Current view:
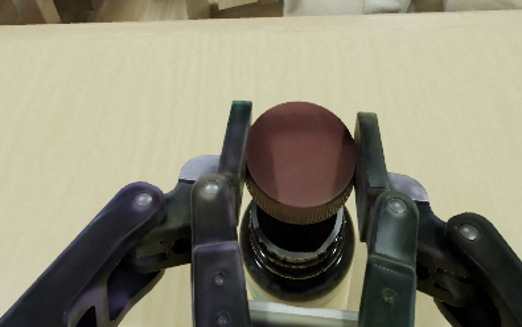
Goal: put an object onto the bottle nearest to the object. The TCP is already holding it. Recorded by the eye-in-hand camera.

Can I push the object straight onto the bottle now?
No. Swing the object's top 4 deg to the left, pivoting on its lower end. Shift the object 0.0010 m to the left and 0.0071 m nearer to the camera. Then guide it straight on.
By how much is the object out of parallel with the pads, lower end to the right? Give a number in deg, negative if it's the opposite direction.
0
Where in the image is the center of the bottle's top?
[296, 206]
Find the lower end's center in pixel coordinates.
[298, 164]
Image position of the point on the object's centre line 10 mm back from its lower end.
[300, 150]
